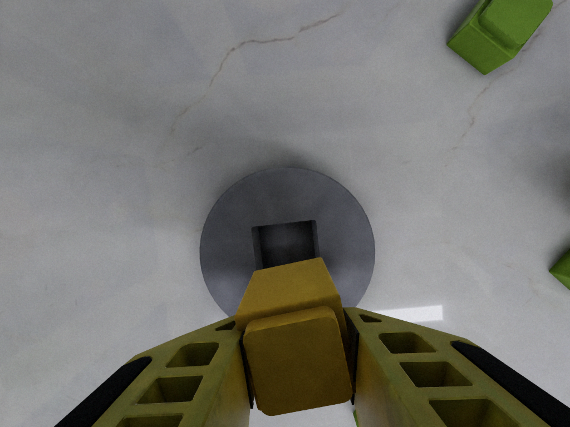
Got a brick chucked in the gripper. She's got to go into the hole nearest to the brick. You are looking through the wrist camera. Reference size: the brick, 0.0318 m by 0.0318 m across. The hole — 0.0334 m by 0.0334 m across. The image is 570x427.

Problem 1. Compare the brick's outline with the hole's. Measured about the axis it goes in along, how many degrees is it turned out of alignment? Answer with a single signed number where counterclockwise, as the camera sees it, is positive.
+6 degrees

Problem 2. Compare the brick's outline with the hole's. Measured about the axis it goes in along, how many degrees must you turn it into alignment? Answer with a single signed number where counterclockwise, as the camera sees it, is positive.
-6 degrees

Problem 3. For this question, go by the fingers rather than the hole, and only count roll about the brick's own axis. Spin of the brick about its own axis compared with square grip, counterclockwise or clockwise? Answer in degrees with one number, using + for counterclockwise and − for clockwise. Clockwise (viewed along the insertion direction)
+10

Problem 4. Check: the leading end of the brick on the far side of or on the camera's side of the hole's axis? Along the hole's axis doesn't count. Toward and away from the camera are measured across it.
far side

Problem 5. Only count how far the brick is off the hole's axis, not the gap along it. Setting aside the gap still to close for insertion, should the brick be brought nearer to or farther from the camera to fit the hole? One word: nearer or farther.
nearer

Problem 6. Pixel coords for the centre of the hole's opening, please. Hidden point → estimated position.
(287, 255)

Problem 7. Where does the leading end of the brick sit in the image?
(294, 296)

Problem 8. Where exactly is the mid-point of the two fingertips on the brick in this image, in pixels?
(296, 313)

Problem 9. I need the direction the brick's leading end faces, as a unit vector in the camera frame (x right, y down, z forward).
[0.02, -0.10, 0.99]

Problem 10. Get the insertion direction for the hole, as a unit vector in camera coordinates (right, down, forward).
[0.01, -0.08, 1.00]

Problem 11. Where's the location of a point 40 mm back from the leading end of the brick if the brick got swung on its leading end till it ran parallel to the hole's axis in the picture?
(299, 355)

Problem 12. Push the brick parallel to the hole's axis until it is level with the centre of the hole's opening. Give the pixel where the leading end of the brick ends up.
(293, 284)

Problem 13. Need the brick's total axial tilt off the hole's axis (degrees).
1 degree
